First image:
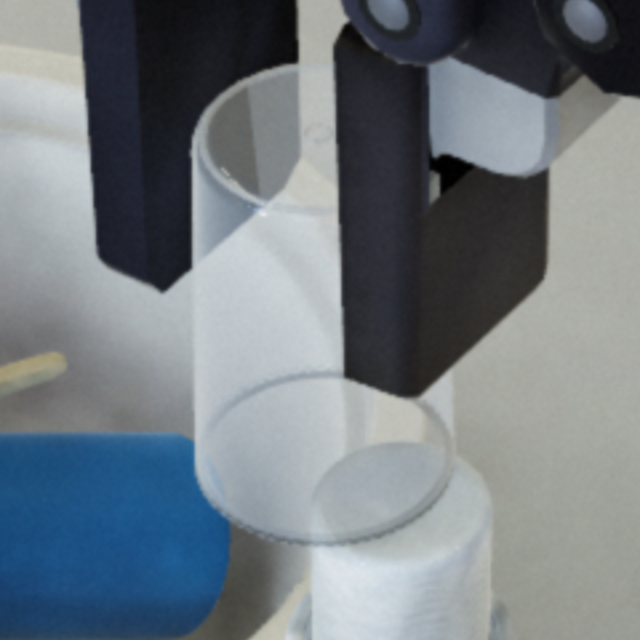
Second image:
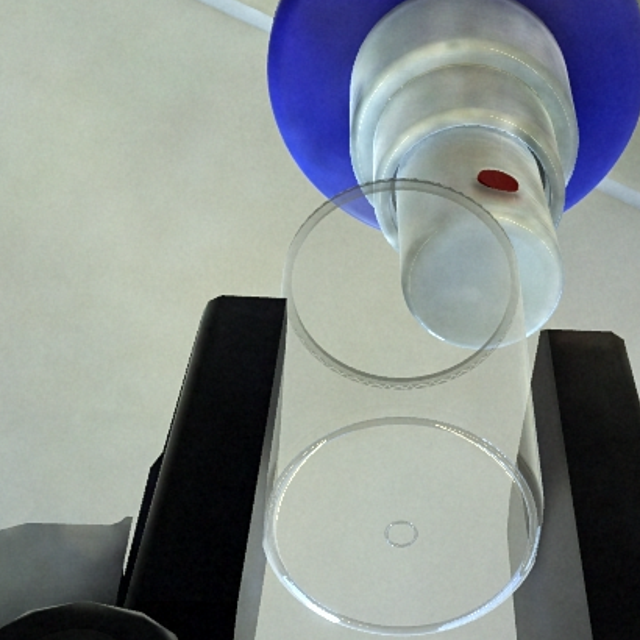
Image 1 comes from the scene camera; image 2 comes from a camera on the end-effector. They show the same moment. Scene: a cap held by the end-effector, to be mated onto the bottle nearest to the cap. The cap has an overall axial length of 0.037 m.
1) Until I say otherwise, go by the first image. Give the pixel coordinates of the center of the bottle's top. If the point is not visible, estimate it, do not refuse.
[401, 499]
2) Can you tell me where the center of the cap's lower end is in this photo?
[325, 457]
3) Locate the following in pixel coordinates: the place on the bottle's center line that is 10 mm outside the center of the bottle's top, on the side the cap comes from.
[399, 418]
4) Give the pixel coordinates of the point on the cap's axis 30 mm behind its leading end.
[319, 196]
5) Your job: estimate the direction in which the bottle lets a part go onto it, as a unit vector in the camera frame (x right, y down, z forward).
[-0.04, 0.73, 0.69]
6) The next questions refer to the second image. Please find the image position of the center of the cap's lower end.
[401, 285]
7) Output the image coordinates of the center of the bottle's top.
[483, 285]
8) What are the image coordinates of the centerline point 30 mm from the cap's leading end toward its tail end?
[401, 475]
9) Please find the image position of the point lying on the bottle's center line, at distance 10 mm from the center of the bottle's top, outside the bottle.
[490, 341]
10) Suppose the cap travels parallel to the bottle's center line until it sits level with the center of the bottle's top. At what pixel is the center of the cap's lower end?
[400, 280]
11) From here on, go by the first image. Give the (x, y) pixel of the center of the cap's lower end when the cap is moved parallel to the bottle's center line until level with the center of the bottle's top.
[325, 464]
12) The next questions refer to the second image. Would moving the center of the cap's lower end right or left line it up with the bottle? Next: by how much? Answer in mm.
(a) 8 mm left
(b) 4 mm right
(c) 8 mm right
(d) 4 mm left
c
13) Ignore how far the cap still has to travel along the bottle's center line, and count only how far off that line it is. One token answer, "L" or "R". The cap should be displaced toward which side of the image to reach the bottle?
R
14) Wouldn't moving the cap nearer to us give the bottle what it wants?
No
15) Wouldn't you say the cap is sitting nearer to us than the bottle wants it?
Yes
